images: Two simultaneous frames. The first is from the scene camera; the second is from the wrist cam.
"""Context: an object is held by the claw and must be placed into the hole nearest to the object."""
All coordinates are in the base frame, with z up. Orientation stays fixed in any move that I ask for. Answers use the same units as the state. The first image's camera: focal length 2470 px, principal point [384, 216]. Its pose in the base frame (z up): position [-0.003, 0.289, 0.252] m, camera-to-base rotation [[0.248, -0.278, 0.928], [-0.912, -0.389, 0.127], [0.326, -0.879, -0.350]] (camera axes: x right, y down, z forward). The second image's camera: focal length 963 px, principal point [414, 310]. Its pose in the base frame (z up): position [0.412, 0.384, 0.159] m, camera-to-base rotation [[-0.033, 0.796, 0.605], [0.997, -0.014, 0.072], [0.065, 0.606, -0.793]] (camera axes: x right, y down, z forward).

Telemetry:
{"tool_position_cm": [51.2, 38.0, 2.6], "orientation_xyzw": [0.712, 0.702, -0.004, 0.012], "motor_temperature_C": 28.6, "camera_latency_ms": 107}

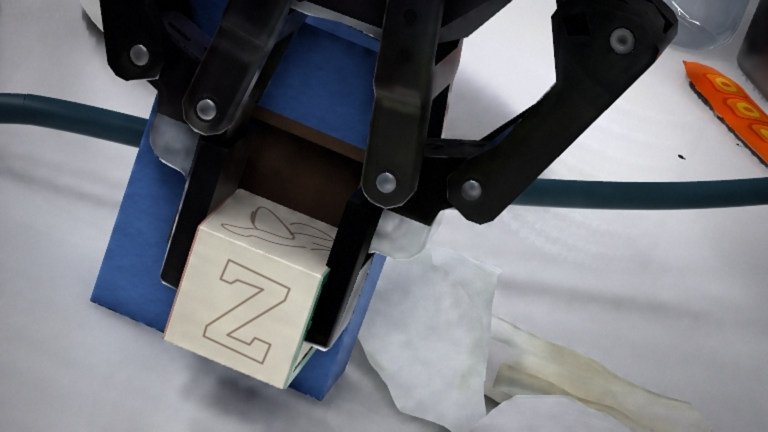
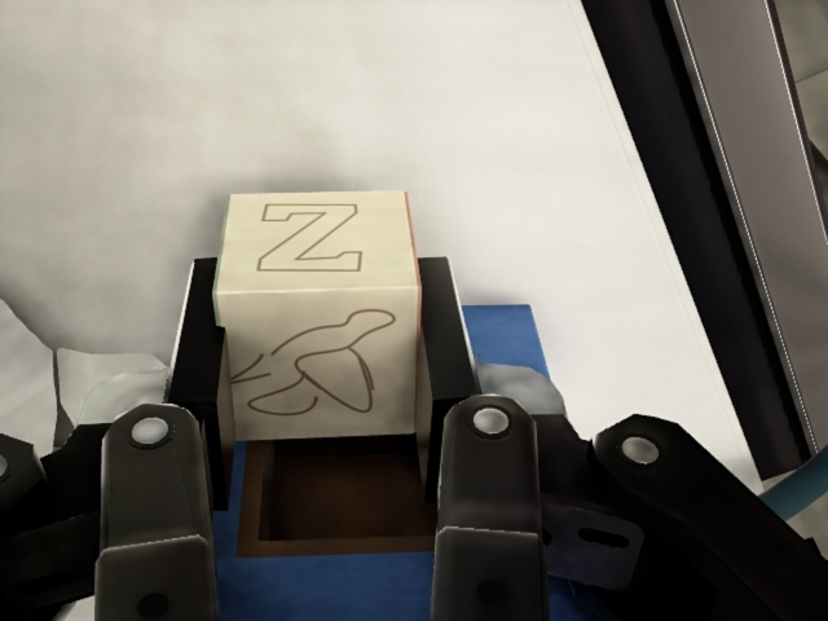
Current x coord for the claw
51.2
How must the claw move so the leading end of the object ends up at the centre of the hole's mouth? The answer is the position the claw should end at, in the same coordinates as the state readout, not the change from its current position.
[51.9, 38.8, 3.8]
